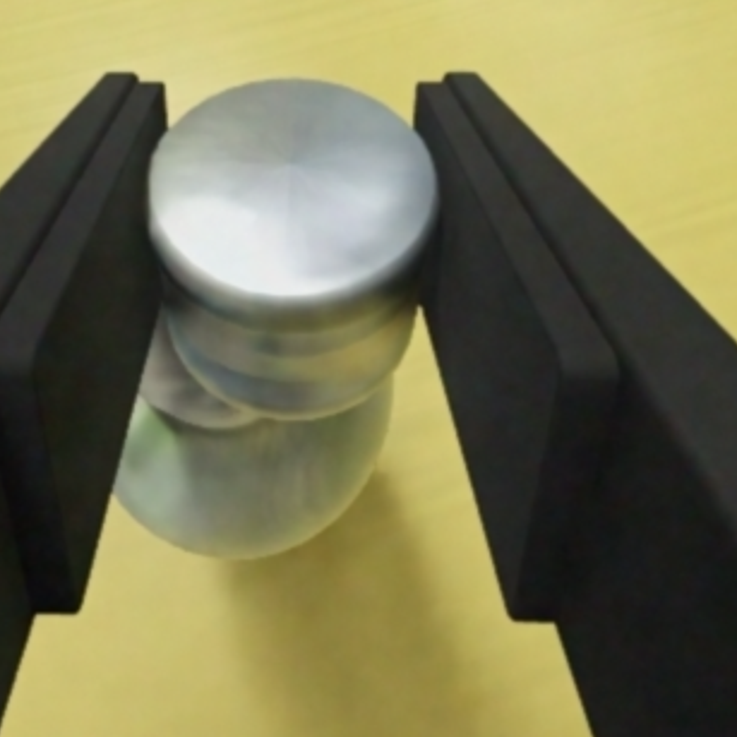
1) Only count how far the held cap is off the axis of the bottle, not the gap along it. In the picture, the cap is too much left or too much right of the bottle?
Too much right

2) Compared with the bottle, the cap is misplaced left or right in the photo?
Right

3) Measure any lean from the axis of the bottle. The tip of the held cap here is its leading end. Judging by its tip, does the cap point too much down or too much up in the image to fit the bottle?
down

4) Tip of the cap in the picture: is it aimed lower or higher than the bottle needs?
lower

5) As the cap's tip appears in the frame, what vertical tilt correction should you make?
Tip tilted up

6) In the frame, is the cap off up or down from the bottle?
down
